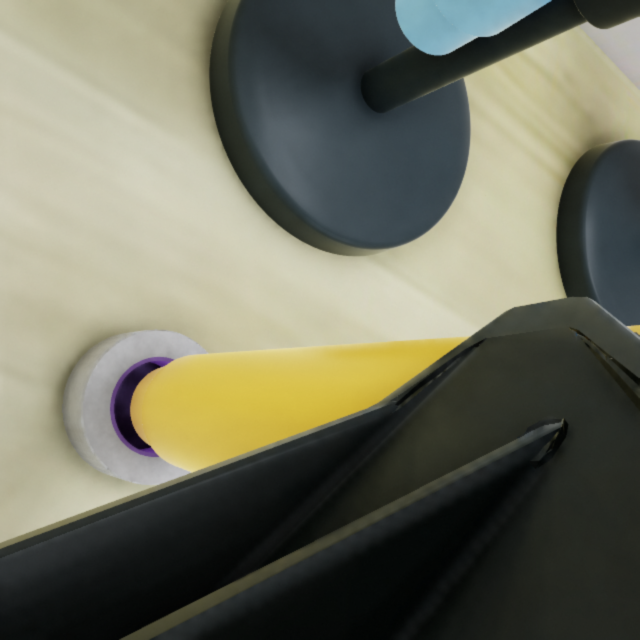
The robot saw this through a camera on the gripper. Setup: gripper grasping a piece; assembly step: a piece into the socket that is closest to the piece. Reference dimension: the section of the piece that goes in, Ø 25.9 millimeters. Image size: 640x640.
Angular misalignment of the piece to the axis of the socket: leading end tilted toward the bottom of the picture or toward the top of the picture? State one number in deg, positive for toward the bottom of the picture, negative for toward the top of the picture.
-1
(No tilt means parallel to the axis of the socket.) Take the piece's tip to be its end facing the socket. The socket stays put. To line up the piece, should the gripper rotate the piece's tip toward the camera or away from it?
Rotate the tip 3° toward the camera.
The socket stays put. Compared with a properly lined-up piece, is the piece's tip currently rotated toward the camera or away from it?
The tip is rotated 3° away from the camera.
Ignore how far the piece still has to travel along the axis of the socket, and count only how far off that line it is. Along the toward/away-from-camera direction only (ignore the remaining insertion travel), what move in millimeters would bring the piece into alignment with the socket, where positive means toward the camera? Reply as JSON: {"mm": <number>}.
{"mm": 2}
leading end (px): (170, 407)
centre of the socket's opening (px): (158, 406)
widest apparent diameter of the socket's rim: 93 px
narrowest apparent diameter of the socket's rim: 85 px
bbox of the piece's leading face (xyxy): [129, 365, 209, 450]
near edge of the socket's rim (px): (114, 402)
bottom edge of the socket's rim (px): (153, 452)
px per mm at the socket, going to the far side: 3.2
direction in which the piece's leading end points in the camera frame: [-0.54, 0.05, 0.84]
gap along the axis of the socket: 4 mm
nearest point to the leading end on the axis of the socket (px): (163, 407)
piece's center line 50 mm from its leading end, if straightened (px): (259, 415)
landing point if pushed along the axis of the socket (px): (165, 407)
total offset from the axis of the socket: 2 mm
